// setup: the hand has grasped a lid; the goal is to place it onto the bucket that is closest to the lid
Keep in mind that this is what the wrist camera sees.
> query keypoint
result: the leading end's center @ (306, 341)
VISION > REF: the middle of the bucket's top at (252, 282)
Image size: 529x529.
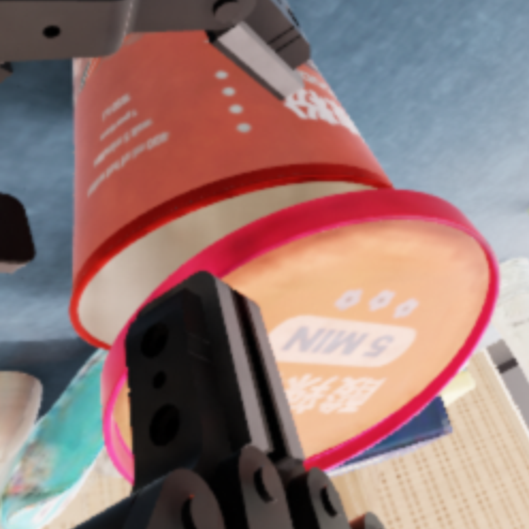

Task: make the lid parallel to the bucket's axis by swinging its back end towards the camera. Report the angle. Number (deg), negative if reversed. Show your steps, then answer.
If it were straight, the lid would be seen about 73° from end-on
It's seen about 59° from end-on
Its back end leans 73 - 59 = 14° nearer to the camera, so its leading end points further from the camera
Final answer: -14
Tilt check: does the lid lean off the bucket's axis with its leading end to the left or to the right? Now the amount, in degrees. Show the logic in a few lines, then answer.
Leading end at (306, 341)
10 mm back along its center line: (318, 369)
If it were straight, that would be at (317, 372)
The difference has a component of 2.1 px to the right
At about 3.4 px/mm, that's 2.1 / 3.4 = 0.6 mm
Its back end leans asin(0.6 / 10) = 3° that way, so its leading end points to the left
Final answer: 3° left
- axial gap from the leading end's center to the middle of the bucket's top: 23.6 mm
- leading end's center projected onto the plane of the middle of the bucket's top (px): (282, 273)
